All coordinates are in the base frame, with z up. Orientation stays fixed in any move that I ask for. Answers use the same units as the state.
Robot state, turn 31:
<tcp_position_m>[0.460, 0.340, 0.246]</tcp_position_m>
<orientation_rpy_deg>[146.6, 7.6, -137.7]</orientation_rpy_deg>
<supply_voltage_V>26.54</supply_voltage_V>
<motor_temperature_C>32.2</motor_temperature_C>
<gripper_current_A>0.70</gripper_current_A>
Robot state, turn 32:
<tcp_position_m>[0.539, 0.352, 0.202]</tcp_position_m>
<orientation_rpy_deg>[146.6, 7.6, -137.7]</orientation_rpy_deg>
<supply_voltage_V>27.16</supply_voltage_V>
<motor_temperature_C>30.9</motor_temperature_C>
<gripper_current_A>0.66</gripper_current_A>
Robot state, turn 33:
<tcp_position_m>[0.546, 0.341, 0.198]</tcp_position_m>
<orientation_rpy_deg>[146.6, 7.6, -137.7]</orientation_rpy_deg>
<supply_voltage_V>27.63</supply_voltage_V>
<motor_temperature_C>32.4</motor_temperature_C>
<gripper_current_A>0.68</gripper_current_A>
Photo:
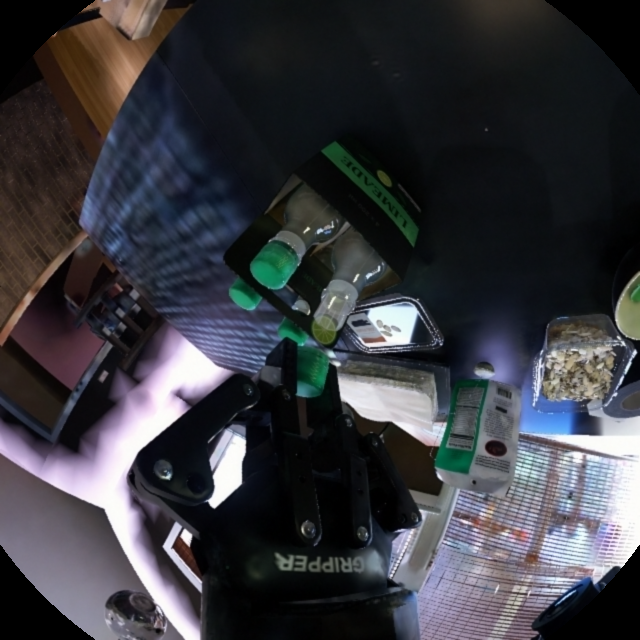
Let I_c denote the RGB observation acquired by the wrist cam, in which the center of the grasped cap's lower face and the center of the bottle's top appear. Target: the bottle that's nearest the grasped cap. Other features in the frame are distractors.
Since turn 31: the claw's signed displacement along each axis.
[0.086, 0.001, -0.048]
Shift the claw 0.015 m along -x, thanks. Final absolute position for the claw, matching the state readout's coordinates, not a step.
[0.531, 0.341, 0.198]
